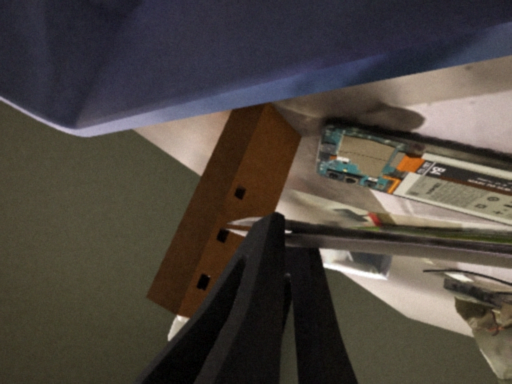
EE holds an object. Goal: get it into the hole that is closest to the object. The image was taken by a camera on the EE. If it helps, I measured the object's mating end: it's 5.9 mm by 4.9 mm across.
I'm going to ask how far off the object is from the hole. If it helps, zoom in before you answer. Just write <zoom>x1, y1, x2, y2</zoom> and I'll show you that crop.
<zoom>190, 170, 290, 270</zoom>
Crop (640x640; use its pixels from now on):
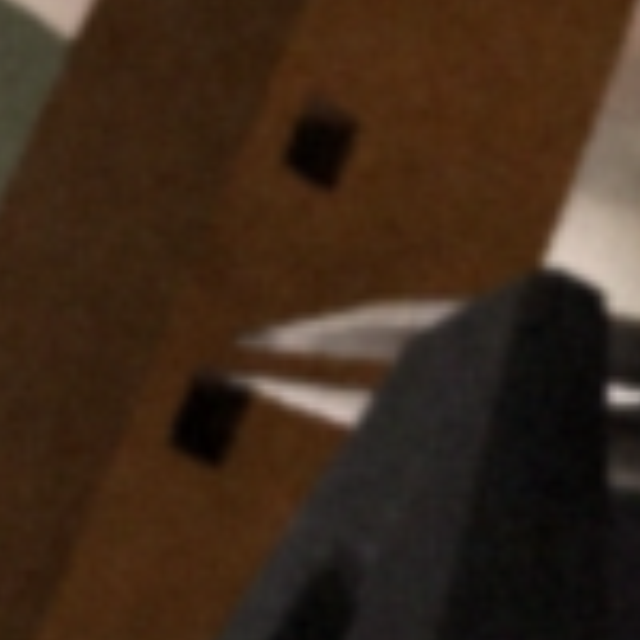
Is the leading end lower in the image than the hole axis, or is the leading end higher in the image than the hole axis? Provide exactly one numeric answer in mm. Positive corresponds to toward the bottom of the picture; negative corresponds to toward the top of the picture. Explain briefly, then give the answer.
Leading end at [227, 357], hole at [210, 416]
Gap along the axis ≈ 0.6 mm
Pushed straight in, it lands at [222, 356]
Its miss has a component of 60.7 px toward the top of the picture
Scale that way ≈ 12.68 px/mm
Offset = 60.7 / 12.68 = 4.8 mm
So: -4.8
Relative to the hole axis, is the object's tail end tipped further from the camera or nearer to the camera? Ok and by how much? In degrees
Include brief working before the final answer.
If it were straight, the object would be seen about 39° from end-on
It's seen about 17° from end-on
Its tail end leans 39 - 17 = 22° nearer to the camera, so its leading end points further from the camera
So: nearer, 22°
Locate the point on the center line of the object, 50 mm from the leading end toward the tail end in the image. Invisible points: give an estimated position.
[486, 385]
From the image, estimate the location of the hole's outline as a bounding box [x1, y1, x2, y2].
[165, 359, 253, 472]
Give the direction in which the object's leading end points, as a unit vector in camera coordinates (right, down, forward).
[-0.38, 0.07, 0.92]
